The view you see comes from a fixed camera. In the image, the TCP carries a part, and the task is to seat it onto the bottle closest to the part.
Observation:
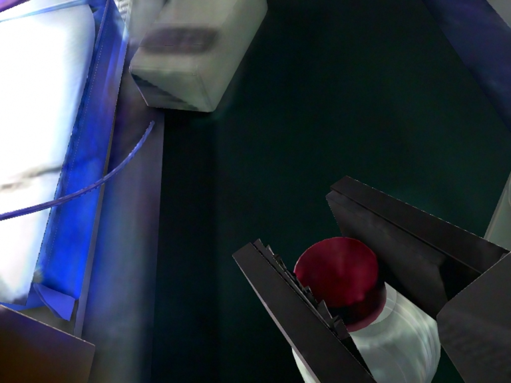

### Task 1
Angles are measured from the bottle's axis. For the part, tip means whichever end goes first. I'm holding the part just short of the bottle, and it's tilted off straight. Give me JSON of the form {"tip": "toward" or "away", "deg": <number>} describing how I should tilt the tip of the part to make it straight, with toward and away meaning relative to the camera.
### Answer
{"tip": "away", "deg": 9.5}

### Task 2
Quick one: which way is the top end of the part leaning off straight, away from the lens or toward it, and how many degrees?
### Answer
Away from the lens, 9.5°

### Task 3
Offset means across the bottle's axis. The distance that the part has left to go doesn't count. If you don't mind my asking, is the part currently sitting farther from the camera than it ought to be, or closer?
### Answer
closer

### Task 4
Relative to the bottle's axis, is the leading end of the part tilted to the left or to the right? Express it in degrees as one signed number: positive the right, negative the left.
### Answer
8.0

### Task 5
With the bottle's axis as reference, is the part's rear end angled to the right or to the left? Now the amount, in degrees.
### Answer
8.0° left
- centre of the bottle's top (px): (361, 292)
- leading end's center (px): (344, 296)
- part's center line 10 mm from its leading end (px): (337, 277)
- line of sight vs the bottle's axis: 23.4°
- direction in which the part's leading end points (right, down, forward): [0.33, 0.70, 0.64]
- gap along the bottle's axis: 9.8 mm
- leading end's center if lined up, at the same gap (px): (360, 279)
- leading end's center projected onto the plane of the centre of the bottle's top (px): (345, 308)
